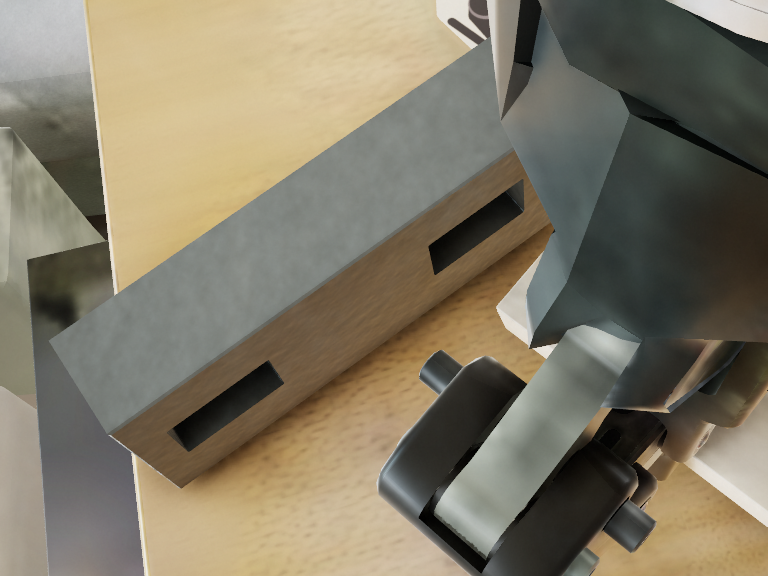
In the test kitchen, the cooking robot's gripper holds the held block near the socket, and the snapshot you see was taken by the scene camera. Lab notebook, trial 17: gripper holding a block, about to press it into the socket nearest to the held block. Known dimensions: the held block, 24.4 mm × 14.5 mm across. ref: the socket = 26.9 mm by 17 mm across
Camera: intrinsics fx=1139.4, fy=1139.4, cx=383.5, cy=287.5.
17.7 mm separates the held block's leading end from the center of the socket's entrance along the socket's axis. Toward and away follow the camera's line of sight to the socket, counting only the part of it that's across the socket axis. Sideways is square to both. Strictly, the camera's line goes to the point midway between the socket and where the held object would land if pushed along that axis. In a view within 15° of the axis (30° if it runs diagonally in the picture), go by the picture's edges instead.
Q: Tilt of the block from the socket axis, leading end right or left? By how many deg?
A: 12° left
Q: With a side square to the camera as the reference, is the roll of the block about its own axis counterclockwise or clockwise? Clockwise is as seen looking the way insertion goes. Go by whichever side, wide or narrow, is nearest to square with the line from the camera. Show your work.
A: Across its leading end, its midline runs from (499, 317) to (568, 236)
Square to the camera, that would run from (502, 320) to (566, 233)
So it's rolled about 12° clockwise
=> Clockwise
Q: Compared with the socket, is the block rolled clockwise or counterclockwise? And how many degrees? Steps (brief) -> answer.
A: Across its leading end, its midline runs from (499, 317) to (568, 236)
Matched to the socket, that would run from (499, 315) to (569, 239)
So it's rolled about 7° counterclockwise
=> 7° counterclockwise
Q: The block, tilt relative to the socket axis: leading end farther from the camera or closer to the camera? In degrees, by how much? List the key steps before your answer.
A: If it were straight, the block would be seen about 72° from end-on
It's seen about 72° from end-on
Its back end leans 72 - 72 = 0°
=> 0°
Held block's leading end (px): (534, 277)
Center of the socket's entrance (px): (478, 228)
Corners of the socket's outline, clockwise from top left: (428, 246), (523, 178), (524, 211), (434, 275)
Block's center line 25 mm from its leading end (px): (623, 341)
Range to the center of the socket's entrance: 26.5 cm
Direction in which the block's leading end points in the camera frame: [-0.72, -0.56, 0.41]
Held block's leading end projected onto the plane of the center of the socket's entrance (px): (486, 222)
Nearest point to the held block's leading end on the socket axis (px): (525, 283)
